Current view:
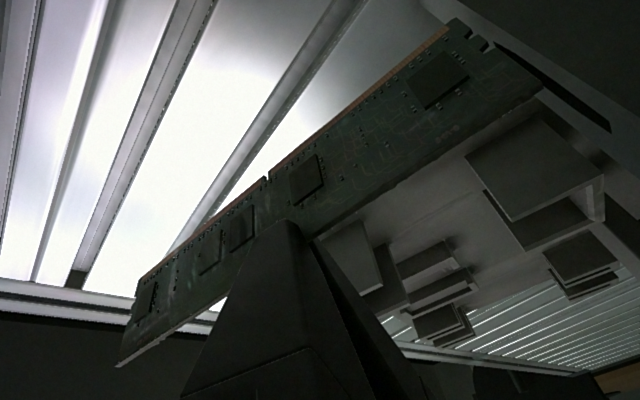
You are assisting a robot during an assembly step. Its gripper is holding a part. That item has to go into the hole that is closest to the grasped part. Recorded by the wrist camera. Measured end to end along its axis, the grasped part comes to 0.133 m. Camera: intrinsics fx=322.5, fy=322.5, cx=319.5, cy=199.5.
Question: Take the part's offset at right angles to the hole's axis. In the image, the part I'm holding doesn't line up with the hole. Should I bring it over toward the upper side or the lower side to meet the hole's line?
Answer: lower

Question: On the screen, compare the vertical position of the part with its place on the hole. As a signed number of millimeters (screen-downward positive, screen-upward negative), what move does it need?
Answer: +10 mm

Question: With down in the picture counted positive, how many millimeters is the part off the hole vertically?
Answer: -10 mm
